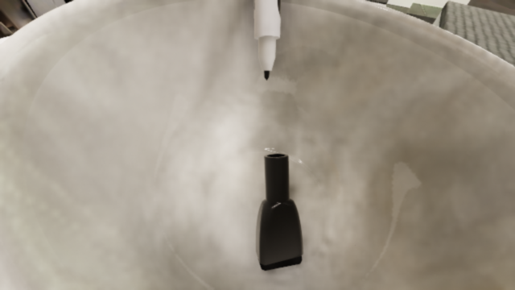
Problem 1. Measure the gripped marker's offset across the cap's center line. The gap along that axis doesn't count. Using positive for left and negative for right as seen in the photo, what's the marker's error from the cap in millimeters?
+2.8 mm
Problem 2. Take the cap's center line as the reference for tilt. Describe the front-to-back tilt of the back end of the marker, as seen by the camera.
Leaning toward the camera
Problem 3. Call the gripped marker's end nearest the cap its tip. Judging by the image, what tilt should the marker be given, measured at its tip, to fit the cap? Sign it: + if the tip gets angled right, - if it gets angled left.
3°
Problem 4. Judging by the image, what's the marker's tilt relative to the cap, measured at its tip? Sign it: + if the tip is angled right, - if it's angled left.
-3°
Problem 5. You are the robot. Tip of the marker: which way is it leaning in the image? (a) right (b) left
b
